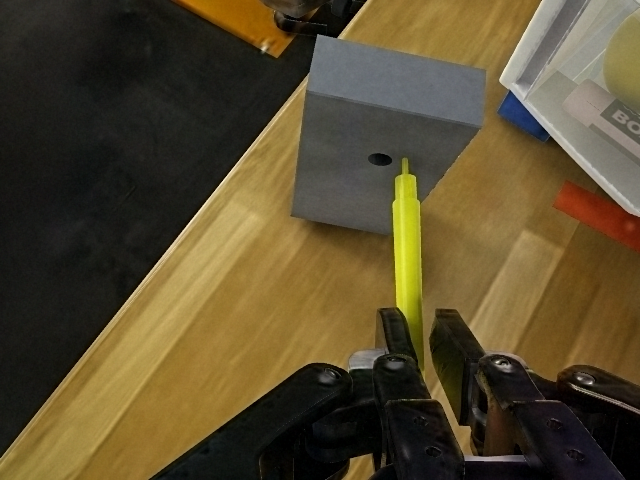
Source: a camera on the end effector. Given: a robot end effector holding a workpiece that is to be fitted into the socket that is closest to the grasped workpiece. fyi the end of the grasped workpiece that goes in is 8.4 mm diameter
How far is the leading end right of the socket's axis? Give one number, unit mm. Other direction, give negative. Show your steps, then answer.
Leading end at (404,157), socket at (379,159)
Gap along the axis ≈ 2.0 mm
Pushed straight in, it lands at (405,153)
Its miss has a component of 24.4 px right
Scale that way ≈ 2.38 px/mm
Offset = 24.4 / 2.38 = 10.3 mm
So: 10.3

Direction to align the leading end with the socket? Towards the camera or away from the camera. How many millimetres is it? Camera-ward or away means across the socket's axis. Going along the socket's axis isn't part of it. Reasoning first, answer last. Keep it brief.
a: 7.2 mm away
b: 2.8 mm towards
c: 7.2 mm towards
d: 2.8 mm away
Leading end at (404,157), socket at (379,159)
Gap along the axis ≈ 2.0 mm
Pushed straight in, it lands at (405,153)
Its miss has a component of 8.6 px towards the camera
Scale that way ≈ 1.2 px/mm
Offset = 8.6 / 1.2 = 7.2 mm
So: a

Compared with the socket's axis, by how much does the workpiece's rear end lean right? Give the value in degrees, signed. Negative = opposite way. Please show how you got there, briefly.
Leading end at (404,157)
50 mm back along its center line: (408,274)
If it were straight, that would be at (391,272)
The difference has a component of 17.6 px right
At about 2.67 px/mm, that's 17.6 / 2.67 = 6.6 mm
Its rear end leans asin(6.6 / 50) = 8° that way, so its leading end points left
So: 8

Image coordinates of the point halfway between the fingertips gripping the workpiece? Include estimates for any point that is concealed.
(412,333)

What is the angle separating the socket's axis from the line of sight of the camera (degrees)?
60

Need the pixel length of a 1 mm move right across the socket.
2.3

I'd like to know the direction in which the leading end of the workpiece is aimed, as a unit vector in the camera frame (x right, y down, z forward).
[0.03, -0.94, 0.34]

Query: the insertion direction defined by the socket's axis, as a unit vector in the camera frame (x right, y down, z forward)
[0.16, -0.93, 0.33]
